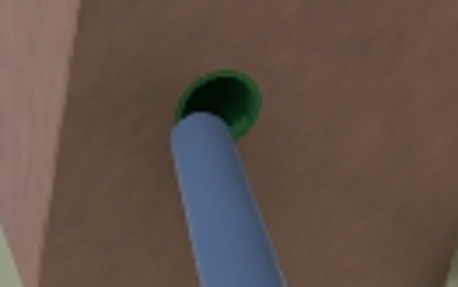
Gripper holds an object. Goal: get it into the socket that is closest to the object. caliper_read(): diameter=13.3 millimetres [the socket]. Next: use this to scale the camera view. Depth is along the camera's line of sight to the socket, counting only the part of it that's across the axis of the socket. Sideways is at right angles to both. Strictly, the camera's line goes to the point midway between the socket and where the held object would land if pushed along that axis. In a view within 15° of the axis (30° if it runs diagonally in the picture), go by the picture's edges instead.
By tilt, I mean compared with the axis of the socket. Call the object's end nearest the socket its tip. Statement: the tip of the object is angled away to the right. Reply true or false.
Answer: true
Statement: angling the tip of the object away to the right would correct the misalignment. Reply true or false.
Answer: false
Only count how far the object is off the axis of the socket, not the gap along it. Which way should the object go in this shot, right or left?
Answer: It should go right.
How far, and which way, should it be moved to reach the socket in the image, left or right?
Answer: 5 mm right
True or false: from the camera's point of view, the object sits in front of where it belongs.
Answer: True
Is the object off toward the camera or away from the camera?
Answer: toward the camera
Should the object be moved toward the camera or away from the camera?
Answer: away from the camera
